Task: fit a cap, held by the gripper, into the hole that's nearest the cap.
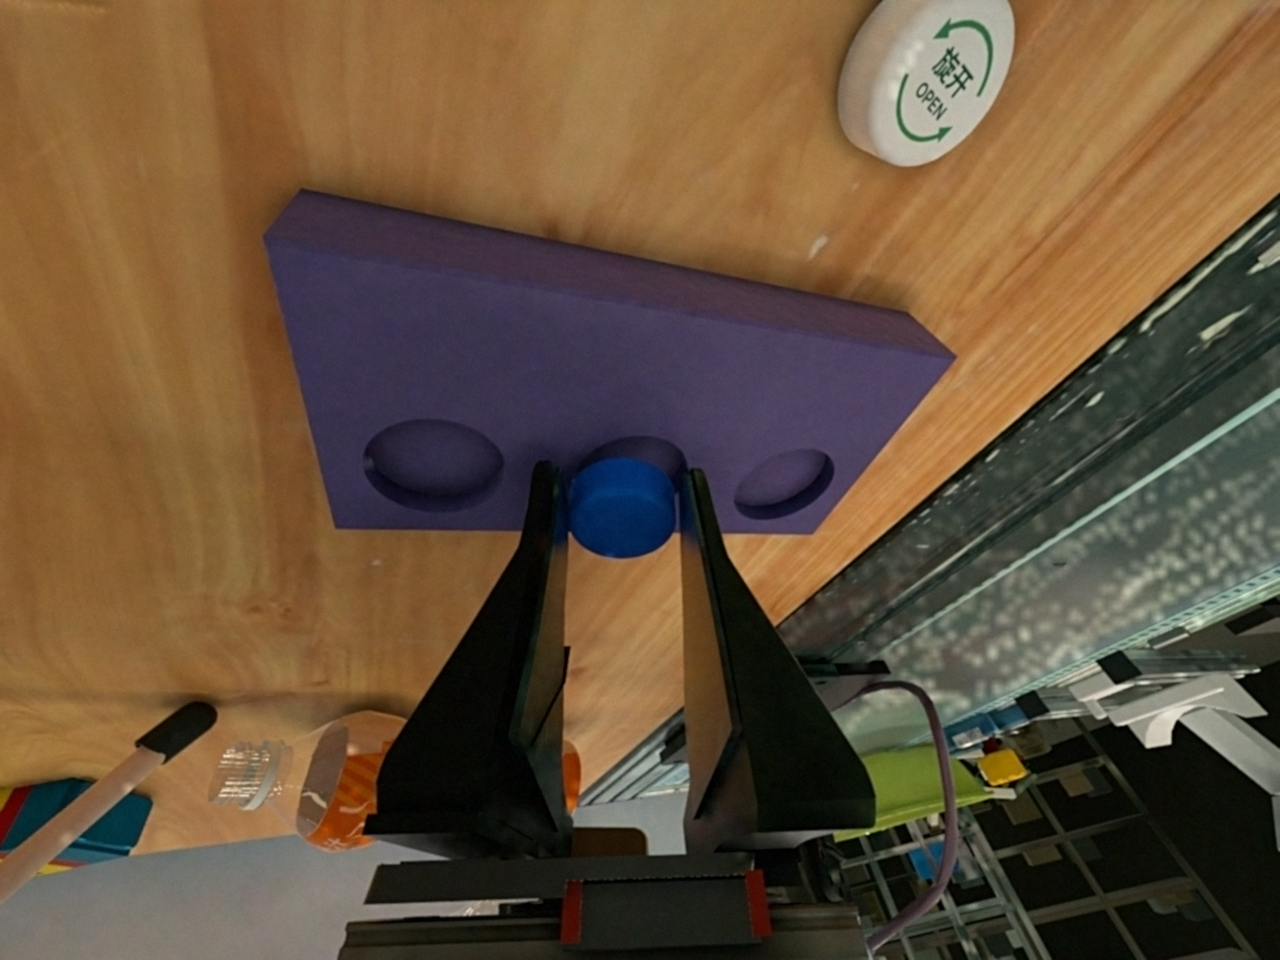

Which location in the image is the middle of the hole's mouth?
(631, 479)
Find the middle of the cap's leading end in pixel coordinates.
(622, 496)
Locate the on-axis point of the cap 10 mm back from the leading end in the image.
(622, 522)
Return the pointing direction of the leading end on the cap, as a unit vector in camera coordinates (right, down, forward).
[-0.03, -0.69, 0.73]
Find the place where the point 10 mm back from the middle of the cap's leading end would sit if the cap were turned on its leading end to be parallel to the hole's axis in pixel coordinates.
(628, 523)
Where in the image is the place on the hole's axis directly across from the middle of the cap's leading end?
(637, 502)
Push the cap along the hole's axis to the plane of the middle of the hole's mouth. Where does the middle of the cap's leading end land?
(617, 473)
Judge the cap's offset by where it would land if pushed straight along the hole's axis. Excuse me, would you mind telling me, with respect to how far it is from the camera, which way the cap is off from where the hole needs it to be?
Too near the camera
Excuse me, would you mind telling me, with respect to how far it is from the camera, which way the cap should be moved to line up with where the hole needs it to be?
Farther from the camera
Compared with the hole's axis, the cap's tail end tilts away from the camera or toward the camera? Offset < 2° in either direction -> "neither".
toward
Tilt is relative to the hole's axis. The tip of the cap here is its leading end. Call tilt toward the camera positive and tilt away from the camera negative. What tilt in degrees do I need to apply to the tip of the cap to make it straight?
+5°
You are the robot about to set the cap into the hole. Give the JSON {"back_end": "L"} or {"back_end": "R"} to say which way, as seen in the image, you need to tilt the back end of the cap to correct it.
{"back_end": "R"}
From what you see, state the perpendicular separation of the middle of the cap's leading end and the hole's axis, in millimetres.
5.7 mm
